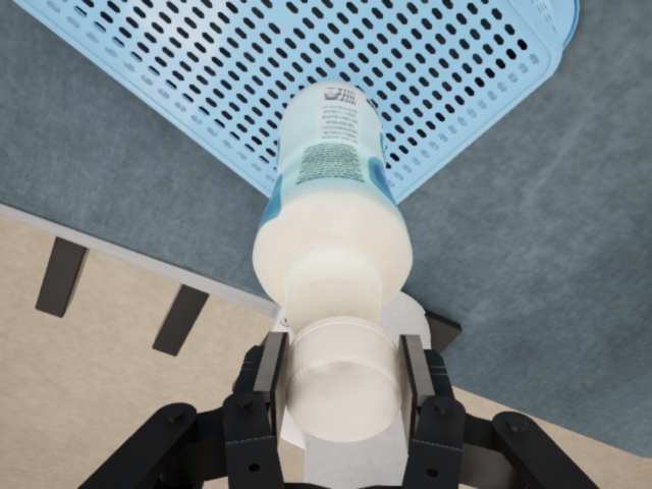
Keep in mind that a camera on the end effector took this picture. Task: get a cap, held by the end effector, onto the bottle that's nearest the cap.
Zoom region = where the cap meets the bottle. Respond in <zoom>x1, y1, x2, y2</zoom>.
<zoom>230, 230, 450, 450</zoom>
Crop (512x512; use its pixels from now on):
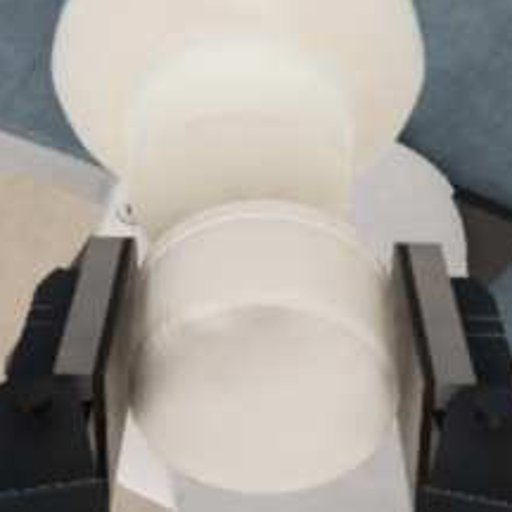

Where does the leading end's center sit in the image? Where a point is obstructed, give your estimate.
(262, 302)

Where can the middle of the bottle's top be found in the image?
(239, 197)

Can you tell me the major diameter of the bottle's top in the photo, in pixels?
224 px

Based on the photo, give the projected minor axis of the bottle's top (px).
164 px

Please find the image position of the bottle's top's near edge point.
(237, 109)

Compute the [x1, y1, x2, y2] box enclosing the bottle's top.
[128, 110, 352, 274]

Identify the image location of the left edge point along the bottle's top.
(126, 199)

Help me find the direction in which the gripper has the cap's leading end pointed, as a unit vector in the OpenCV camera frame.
[0.02, -0.51, 0.86]

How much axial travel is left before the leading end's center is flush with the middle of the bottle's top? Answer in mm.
9.5 mm

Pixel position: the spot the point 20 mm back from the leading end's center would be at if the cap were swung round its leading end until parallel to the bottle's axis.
(266, 409)

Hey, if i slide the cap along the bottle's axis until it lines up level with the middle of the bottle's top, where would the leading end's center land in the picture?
(261, 257)

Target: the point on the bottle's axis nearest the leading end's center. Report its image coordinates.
(240, 241)

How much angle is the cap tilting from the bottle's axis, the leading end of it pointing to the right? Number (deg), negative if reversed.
1

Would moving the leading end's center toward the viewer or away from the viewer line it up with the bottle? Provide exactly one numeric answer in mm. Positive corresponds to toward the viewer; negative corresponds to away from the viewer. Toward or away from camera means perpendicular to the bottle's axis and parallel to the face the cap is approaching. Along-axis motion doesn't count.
13.2

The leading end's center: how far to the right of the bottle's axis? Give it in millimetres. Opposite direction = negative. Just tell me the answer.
3.1

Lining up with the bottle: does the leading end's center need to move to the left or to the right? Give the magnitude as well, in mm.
Left, 3.1 mm

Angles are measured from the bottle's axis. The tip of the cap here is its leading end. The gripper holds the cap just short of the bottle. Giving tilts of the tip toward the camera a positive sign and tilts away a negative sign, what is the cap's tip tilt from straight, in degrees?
-6°
